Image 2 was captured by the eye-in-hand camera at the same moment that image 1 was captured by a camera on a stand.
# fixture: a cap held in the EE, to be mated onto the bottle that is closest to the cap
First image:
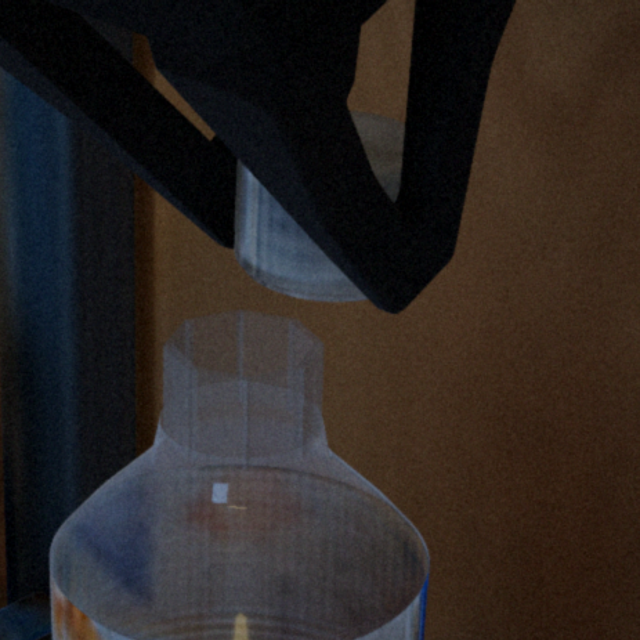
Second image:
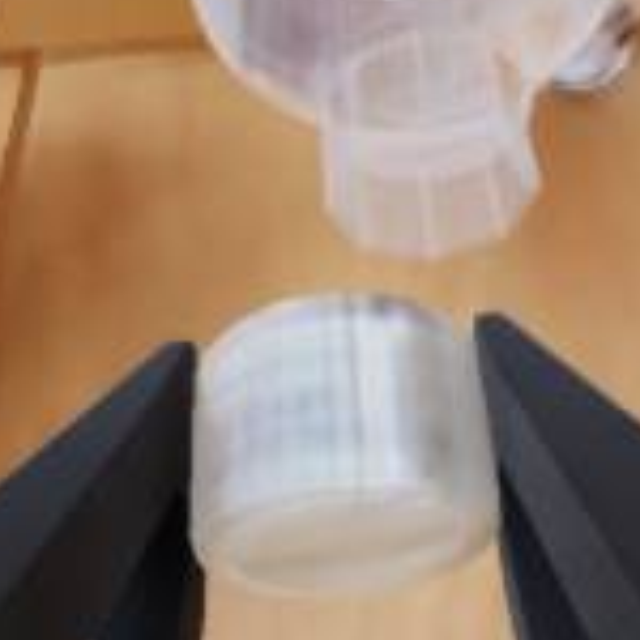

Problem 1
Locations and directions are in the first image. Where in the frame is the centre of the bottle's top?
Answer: (243, 344)

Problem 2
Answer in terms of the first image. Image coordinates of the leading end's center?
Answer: (333, 264)

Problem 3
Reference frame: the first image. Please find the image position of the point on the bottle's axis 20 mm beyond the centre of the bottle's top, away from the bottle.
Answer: (245, 223)

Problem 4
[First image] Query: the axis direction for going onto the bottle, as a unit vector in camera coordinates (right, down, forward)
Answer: [0.01, 0.89, 0.46]

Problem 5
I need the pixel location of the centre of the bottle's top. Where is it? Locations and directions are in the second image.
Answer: (433, 200)

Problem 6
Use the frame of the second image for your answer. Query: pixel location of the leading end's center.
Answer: (337, 360)

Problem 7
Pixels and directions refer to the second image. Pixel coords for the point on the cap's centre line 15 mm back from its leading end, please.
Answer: (346, 503)

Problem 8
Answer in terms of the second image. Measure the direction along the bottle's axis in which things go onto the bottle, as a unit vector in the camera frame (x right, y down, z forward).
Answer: [-0.08, -0.71, 0.70]

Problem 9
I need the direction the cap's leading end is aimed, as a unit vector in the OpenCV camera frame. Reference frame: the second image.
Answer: [-0.09, -0.71, 0.70]

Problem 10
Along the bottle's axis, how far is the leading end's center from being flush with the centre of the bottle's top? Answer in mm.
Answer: 15 mm

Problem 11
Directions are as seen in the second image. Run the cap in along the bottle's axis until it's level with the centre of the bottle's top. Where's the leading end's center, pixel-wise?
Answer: (331, 242)

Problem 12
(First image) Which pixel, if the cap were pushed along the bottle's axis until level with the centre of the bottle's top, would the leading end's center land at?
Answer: (331, 355)

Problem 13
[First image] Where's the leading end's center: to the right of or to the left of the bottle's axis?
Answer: right

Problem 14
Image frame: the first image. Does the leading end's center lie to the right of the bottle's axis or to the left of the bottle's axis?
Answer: right

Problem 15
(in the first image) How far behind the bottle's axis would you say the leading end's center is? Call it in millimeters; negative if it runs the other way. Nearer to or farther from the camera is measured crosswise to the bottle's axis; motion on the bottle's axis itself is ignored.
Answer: -3

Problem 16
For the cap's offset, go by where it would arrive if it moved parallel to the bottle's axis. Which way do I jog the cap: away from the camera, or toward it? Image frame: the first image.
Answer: away

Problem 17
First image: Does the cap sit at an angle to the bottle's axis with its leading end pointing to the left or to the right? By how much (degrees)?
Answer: 0°

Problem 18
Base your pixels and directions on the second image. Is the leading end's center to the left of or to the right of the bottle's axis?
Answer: left
